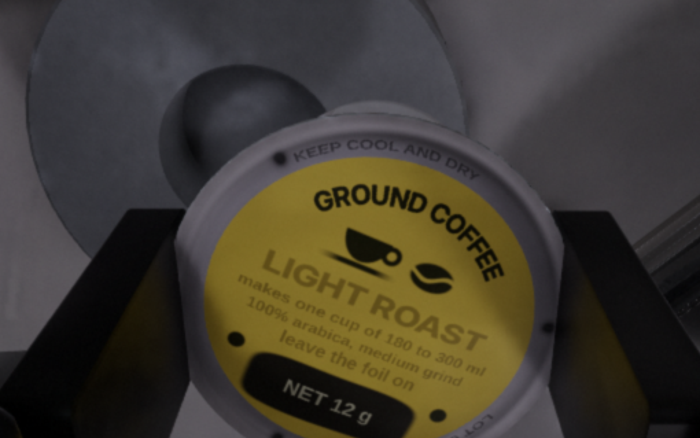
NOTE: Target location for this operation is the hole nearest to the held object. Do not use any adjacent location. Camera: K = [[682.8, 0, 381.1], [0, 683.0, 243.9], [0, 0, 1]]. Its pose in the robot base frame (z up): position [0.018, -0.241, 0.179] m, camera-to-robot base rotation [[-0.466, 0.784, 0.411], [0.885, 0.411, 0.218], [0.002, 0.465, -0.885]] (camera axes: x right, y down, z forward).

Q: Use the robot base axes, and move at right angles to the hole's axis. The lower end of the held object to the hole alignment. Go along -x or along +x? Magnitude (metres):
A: +x, 0.0154 m

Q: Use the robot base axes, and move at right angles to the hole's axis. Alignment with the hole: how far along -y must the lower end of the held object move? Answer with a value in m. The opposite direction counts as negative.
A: 0.0241

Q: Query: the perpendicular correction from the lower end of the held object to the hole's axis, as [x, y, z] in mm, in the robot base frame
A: [15.4, -24.1, 0.0]

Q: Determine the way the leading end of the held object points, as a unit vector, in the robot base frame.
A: [0.07, 0.05, -1.00]

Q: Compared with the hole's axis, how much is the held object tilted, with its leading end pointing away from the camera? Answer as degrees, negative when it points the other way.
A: 5

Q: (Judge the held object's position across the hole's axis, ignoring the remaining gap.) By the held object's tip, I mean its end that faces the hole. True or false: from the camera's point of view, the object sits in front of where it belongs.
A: True

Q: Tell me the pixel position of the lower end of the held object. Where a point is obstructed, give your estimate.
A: (376,199)

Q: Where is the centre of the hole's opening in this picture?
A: (250,155)

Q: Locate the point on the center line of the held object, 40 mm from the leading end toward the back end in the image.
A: (370,299)

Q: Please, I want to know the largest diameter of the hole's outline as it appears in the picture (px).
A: 186 px

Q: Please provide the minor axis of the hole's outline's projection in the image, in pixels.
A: 167 px

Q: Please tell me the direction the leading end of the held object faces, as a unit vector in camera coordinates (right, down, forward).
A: [0.01, -0.39, 0.92]

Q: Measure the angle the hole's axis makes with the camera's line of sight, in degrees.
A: 23°

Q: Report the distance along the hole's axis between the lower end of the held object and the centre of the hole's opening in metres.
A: 0.0298 m

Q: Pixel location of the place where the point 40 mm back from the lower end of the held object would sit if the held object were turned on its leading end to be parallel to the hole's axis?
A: (374,322)

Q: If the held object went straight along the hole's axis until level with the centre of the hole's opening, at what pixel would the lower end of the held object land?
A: (376,145)
